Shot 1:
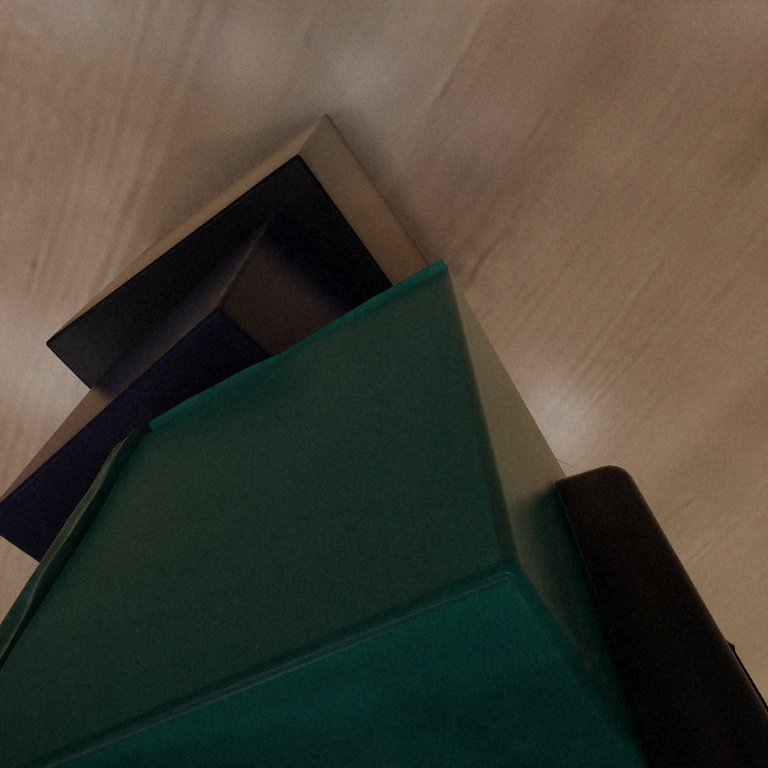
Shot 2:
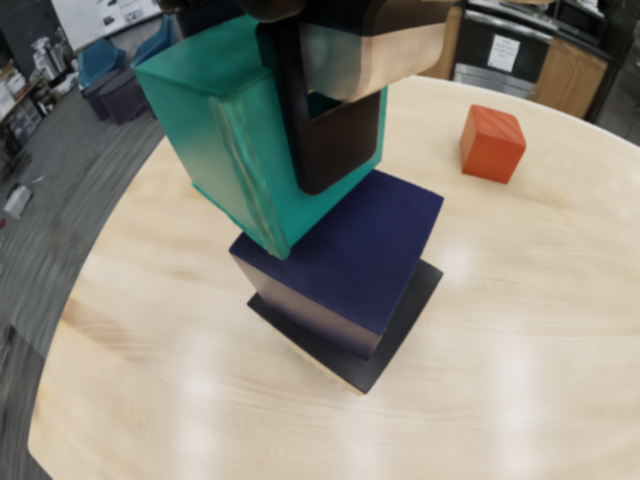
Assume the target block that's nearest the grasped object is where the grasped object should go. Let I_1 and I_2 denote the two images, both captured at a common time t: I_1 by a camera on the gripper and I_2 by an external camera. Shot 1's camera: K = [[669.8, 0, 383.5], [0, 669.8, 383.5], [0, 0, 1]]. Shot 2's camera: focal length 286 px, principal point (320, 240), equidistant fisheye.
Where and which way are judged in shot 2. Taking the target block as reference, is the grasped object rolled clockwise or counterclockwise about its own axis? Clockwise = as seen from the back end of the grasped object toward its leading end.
clockwise
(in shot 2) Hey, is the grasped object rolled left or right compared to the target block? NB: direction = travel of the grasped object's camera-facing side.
left
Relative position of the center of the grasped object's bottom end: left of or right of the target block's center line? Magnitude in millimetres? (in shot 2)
left, 15.4 mm
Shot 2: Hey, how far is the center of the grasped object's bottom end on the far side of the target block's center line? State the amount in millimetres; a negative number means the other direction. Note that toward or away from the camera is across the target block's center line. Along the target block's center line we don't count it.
17.8
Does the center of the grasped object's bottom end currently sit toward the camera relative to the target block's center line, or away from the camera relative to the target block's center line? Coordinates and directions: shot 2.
away
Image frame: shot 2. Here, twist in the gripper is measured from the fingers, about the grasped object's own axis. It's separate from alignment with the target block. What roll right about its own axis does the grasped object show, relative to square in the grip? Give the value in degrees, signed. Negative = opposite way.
10
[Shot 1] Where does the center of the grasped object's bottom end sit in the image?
(368, 495)
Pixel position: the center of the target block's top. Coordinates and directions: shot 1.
(227, 537)
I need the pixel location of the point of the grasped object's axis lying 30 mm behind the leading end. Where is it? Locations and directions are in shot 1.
(357, 709)
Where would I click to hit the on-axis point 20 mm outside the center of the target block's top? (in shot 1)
(191, 653)
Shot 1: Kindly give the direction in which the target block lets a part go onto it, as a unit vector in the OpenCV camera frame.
[0.01, -0.47, 0.88]
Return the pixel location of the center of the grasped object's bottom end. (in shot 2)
(282, 172)
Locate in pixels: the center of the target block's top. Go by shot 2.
(342, 220)
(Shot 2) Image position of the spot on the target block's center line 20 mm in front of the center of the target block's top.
(340, 171)
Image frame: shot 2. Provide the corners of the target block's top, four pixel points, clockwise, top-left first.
(314, 146), (446, 196), (382, 337), (225, 250)
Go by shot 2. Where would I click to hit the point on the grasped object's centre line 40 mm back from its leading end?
(253, 51)
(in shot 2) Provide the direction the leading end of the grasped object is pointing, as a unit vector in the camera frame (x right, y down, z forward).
[0.08, 0.52, 0.85]
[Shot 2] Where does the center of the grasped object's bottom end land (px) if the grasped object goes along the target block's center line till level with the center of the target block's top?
(285, 184)
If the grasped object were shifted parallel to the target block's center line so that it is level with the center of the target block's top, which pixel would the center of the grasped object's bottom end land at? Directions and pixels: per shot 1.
(369, 467)
